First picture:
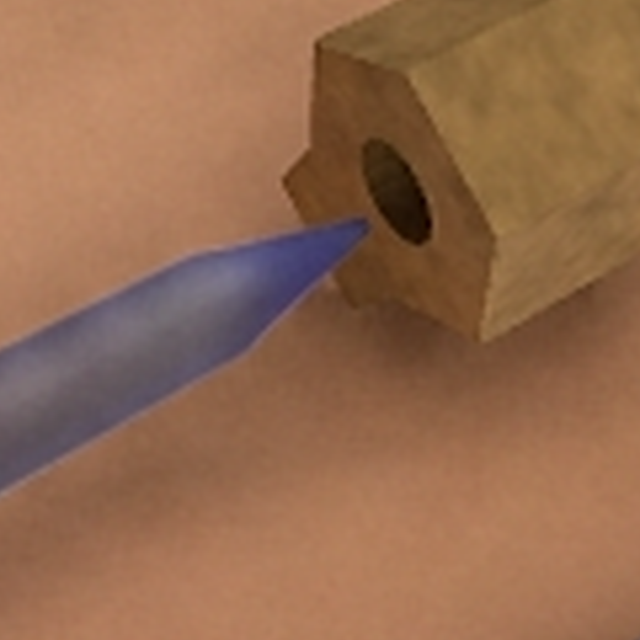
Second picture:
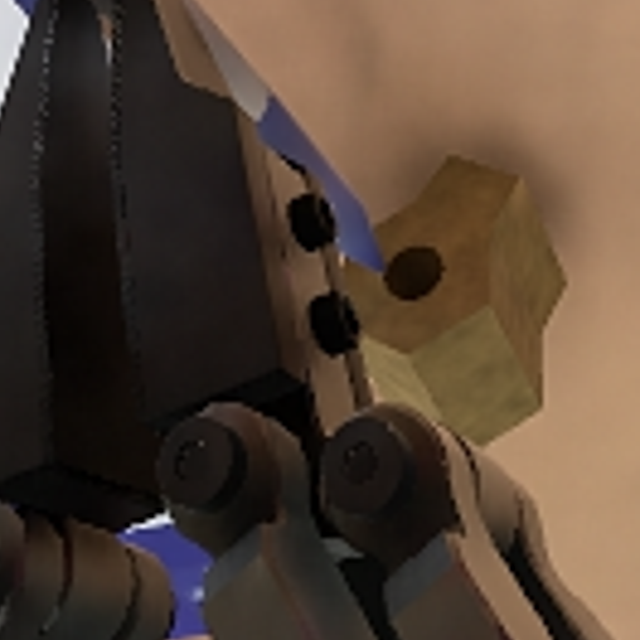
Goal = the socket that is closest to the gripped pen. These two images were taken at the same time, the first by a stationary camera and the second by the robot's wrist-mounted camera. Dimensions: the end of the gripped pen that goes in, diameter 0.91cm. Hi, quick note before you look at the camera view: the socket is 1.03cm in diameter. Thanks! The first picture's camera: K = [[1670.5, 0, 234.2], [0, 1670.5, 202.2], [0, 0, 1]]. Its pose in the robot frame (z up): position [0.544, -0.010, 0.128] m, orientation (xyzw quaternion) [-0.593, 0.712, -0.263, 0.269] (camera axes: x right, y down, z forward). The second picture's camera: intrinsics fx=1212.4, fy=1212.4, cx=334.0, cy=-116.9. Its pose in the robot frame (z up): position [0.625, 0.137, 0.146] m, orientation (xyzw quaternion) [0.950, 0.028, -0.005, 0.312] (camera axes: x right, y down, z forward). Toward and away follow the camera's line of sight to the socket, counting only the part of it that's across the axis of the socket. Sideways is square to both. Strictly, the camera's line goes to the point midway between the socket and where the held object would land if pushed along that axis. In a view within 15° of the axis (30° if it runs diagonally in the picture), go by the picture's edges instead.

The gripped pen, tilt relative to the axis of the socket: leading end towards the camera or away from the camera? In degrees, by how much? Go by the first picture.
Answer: 8 degrees away

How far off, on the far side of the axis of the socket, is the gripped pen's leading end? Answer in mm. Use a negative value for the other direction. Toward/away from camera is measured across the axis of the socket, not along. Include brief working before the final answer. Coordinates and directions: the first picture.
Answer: The first picture: leading end at [365, 225], socket at [395, 191]
The second picture: leading end at [381, 269], socket at [413, 272]
Let g be the gap along the axis, d the offset away from the first picture's camera, and s the offset downward in the first picture
s ≈ 1.3 mm
In the first picture it looks 3.5 mm out along the axis: 0.91 g + 0.41 d = 3.5
In the second picture it looks -4.2 mm across the axis (right is positive): 0.87 d - 0.49 s = -4.2
Solving: g = 5.7 mm, d = -4.1 mm
Answer: -4.1
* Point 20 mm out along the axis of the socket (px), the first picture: [200, 294]
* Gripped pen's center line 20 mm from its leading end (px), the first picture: [171, 329]
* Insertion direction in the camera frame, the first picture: [0.84, -0.43, 0.33]
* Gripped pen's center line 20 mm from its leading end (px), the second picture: [326, 206]
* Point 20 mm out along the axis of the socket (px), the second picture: [371, 197]
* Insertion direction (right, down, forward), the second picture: [0.36, 0.76, 0.55]
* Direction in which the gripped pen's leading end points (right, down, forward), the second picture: [0.44, 0.66, 0.61]
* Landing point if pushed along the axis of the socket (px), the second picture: [393, 289]
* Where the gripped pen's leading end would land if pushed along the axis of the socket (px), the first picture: [420, 195]
